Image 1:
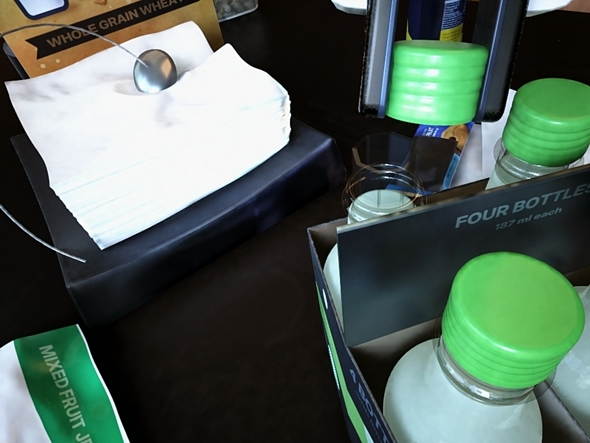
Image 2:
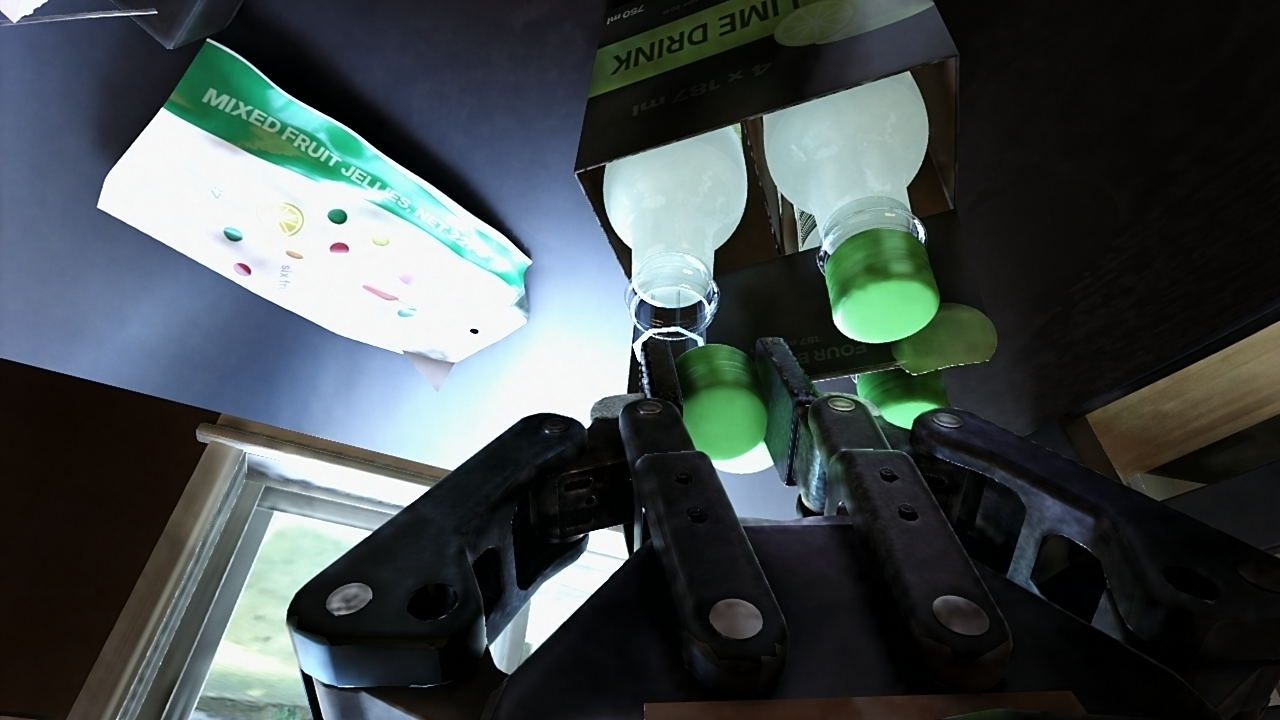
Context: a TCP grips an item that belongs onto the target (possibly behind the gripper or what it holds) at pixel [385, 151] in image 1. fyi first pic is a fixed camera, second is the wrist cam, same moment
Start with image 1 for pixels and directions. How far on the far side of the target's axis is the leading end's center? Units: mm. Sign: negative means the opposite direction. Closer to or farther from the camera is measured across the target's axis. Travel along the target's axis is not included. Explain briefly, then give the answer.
Image 1: leading end at (426, 113), target at (385, 151)
Image 2: leading end at (710, 383), target at (670, 350)
Let g be the gap along the axis, d the offset away from image 1's camera, and s the offset to the right in image 1
s ≈ 10.6 mm
In image 1 it looks 10.6 mm out along the axis: 0.77 g + 0.63 d - 0.03 s = 10.6
In image 2 it looks 8.5 mm out along the axis: 0.77 g - 0.63 d + 0.07 s = 8.5
Solving: g = 12.1 mm, d = 2.5 mm
=> 2.5

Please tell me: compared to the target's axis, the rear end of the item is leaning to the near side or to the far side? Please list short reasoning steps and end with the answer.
If it were straight, the item would be seen about 56° from end-on
It's seen about 77° from end-on
Its rear end leans 77 - 56 = 21° to the far side, so its leading end points to the near side
=> Far side

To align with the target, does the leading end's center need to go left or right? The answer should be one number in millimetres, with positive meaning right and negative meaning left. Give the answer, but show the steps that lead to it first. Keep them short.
Leading end at (426, 113), target at (385, 151)
Gap along the axis ≈ 12.0 mm
Pushed straight on, it lands at (422, 147)
Its miss has a component of 36.3 px right
Scale that way ≈ 3.43 px/mm
Offset = 36.3 / 3.43 = 10.6 mm
=> -10.6
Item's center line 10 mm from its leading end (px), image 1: (433, 75)
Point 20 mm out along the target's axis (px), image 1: (388, 92)
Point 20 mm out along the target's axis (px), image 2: (668, 410)
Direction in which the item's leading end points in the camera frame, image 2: [-0.05, -0.52, 0.85]
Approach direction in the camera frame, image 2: [0.05, -0.78, 0.62]
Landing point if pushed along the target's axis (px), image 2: (709, 348)

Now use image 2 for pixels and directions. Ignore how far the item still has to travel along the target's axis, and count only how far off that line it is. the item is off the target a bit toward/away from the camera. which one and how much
toward, 1.0 mm

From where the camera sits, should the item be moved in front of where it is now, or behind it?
behind
